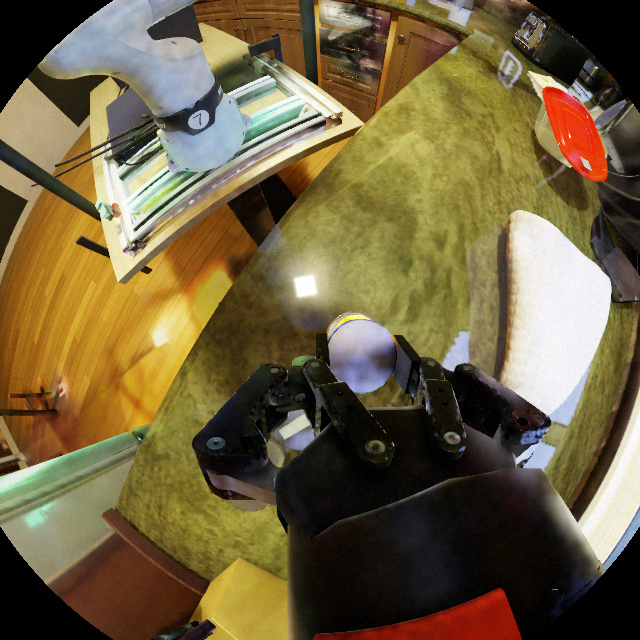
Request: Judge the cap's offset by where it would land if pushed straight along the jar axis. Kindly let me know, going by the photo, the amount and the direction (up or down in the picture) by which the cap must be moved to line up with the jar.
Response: Up, 11.4 mm
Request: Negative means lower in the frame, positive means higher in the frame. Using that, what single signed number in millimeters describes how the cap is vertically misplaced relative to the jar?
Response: -11.4 mm
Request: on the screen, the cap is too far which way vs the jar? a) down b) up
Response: a
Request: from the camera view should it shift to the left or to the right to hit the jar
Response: to the right
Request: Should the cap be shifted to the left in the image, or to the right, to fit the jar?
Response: It should be shifted to the right.
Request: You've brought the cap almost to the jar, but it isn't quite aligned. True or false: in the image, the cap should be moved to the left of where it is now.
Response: False
